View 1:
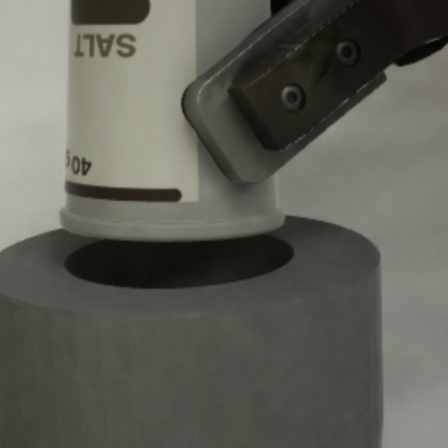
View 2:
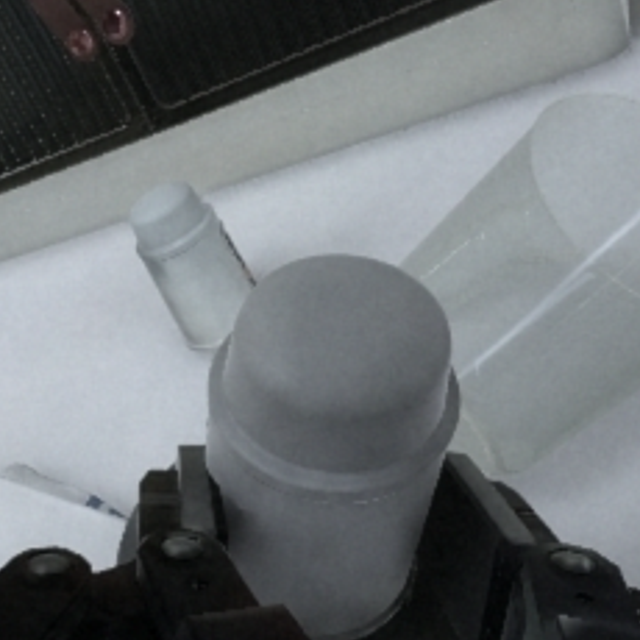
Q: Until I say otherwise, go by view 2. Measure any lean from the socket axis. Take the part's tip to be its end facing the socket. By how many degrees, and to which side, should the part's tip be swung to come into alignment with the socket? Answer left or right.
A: 4 degrees, right
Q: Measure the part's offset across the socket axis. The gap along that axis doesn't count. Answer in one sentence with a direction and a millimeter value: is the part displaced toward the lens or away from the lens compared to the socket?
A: It is displaced 1 mm away from the lens.
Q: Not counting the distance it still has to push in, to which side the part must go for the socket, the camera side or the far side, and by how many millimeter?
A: To the camera side, 1 mm.
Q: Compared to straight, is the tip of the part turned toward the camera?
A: No
